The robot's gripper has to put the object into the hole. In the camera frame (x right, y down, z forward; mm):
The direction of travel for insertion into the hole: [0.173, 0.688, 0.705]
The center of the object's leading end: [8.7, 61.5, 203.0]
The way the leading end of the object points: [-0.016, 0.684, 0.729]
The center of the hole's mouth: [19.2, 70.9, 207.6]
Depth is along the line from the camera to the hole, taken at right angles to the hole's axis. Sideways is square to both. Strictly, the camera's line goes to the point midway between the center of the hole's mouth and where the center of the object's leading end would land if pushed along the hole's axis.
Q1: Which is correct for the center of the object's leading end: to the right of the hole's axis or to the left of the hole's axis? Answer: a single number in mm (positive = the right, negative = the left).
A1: -8
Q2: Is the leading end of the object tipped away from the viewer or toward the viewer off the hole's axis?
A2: away
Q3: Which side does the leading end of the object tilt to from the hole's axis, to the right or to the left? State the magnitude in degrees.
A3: 10° left
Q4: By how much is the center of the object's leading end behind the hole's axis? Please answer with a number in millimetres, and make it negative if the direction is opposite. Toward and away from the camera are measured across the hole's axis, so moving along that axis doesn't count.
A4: 5
